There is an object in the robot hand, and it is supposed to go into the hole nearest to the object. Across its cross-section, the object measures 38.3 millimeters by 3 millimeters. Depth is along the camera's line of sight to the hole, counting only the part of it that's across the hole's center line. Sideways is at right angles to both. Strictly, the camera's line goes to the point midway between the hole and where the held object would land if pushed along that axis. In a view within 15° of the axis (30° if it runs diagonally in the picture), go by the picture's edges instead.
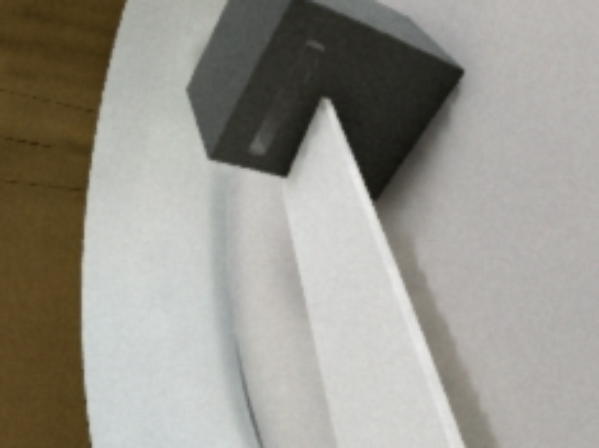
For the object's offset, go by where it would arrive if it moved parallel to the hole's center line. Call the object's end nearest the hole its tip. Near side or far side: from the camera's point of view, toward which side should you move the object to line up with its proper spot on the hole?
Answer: Near side
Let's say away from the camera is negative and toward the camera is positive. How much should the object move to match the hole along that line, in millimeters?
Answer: +20 mm
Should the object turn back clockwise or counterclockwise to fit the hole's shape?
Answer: clockwise
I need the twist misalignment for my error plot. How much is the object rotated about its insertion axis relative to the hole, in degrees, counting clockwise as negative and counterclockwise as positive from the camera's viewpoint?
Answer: 6°
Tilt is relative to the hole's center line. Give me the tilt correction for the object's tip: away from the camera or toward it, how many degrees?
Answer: Toward the camera, 9°
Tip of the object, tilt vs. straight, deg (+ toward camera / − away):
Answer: -9°
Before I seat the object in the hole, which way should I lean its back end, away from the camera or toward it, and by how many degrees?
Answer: Away from the camera, by 9 degrees.
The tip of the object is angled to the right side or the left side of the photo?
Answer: It is angled to the right side.
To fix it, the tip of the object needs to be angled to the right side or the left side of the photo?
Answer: It needs to be angled to the left side.
